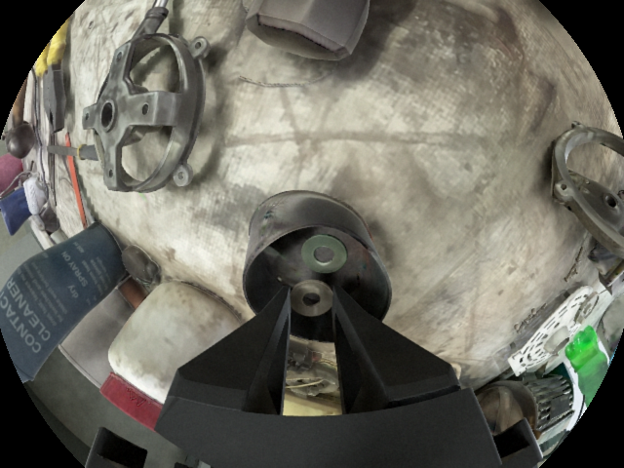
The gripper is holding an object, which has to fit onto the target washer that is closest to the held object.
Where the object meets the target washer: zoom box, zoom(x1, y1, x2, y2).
zoom(260, 200, 380, 320)
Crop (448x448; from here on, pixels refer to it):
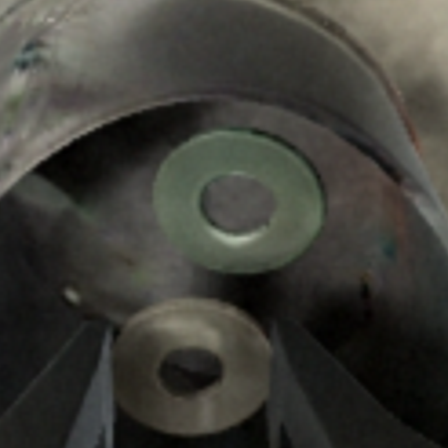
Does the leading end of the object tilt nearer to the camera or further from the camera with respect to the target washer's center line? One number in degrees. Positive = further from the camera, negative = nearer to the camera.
+9
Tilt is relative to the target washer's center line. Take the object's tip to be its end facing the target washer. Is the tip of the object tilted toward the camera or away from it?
away
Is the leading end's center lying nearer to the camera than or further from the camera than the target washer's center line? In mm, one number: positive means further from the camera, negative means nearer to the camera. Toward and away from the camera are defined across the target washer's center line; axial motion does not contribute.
+13.3
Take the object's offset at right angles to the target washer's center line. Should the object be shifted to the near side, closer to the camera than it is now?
Yes
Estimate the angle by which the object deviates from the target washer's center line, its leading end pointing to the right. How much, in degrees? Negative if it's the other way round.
-8
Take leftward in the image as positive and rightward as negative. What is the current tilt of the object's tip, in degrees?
8°
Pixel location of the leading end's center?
(190, 365)
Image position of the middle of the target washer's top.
(238, 207)
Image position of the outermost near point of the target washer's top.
(253, 132)
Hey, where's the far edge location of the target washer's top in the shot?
(225, 273)
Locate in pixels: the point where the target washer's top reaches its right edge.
(324, 223)
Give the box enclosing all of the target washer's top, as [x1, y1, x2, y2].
[152, 130, 326, 275]
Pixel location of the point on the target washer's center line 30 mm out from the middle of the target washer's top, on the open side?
(213, 345)
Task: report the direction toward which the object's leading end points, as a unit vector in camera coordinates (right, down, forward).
[-0.02, -0.37, 0.93]
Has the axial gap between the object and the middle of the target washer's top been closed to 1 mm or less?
No
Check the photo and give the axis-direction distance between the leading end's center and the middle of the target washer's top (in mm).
21.4
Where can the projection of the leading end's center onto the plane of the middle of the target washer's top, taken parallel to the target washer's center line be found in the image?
(210, 270)
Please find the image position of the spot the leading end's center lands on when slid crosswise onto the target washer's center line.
(221, 300)
